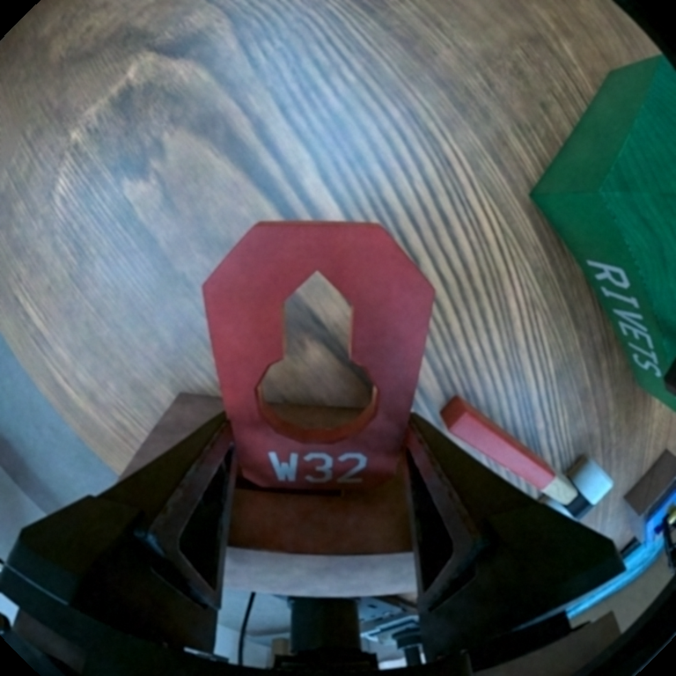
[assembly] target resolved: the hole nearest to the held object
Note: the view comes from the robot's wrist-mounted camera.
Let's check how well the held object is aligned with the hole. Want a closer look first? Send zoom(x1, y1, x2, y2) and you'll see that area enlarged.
zoom(100, 120, 500, 520)
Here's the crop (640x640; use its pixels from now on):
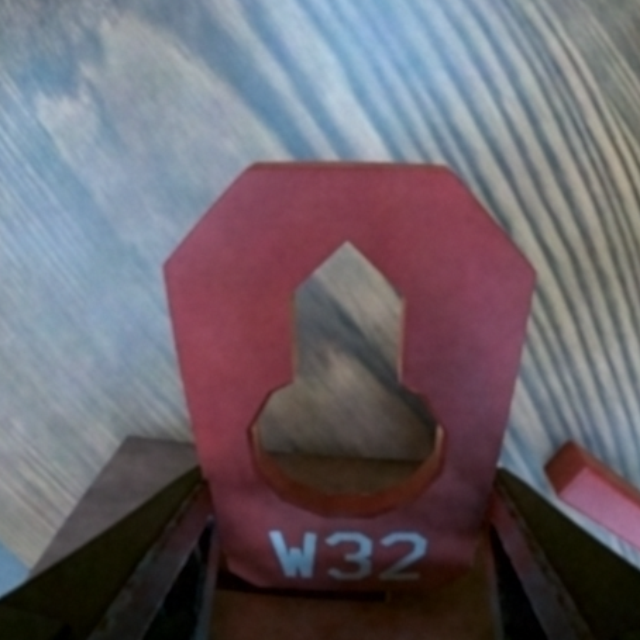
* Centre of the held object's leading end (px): (349, 579)
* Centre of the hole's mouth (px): (275, 584)
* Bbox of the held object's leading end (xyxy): [252, 563, 446, 589]
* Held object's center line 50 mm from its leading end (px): (347, 419)
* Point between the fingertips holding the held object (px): (348, 492)
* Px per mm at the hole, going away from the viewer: 2.9
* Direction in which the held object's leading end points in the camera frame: [-0.03, 0.87, 0.49]
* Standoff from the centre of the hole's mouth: 3.6 mm
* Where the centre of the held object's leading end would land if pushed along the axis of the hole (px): (348, 588)
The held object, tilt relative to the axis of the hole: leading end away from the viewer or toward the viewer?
Away
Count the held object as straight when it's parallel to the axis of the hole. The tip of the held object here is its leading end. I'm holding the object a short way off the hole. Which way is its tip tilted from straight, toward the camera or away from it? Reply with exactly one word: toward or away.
away
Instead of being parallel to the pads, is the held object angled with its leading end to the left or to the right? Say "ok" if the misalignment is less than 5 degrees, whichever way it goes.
ok
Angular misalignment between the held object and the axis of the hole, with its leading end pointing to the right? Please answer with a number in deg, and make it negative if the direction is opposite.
4.3
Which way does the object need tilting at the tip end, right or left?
Left
